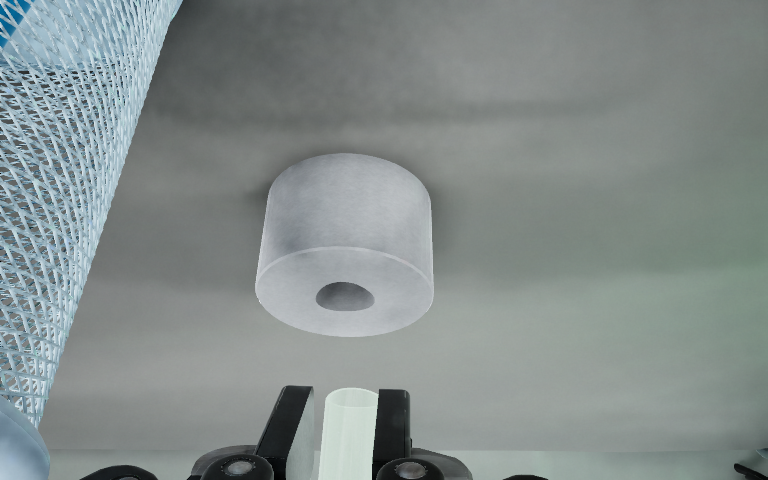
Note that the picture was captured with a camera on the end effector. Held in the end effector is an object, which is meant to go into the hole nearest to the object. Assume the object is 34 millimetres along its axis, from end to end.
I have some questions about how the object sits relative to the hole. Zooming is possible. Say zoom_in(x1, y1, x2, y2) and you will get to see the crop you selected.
zoom_in(190, 210, 460, 480)
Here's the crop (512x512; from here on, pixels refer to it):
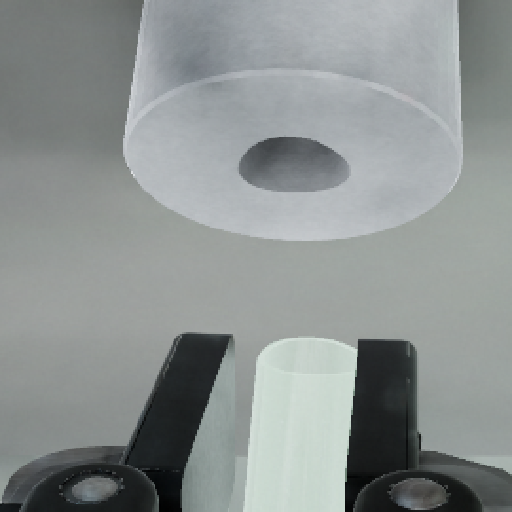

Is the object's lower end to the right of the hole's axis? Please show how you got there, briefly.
Leading end at (313, 358), hole at (293, 166)
Gap along the axis ≈ 26.1 mm
Pushed straight in, it lands at (320, 185)
Its miss has a component of 28.1 px right
Scale that way ≈ 6.99 px/mm
Offset = 28.1 / 6.99 = 4.0 mm
So: yes

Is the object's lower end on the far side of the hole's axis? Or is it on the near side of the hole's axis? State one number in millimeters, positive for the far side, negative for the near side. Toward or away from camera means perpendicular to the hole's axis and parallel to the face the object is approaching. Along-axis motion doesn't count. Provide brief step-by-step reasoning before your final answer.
Leading end at (313, 358), hole at (293, 166)
Gap along the axis ≈ 26.1 mm
Pushed straight in, it lands at (320, 185)
Its miss has a component of 18.0 px to the far side
Scale that way ≈ 3.41 px/mm
Offset = 18.0 / 3.41 = 5.3 mm
So: 5.3

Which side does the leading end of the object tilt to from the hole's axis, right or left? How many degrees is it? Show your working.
Leading end at (313, 358)
10 mm back along its center line: (308, 433)
If it were straight, that would be at (310, 432)
The difference has a component of 1.5 px left
At about 7.77 px/mm, that's 1.5 / 7.77 = 0.2 mm
Its tail end leans asin(0.2 / 10) = 1° that way, so its leading end points right
So: 1 degree right

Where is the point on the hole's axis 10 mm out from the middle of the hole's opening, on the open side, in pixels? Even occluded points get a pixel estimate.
(289, 230)
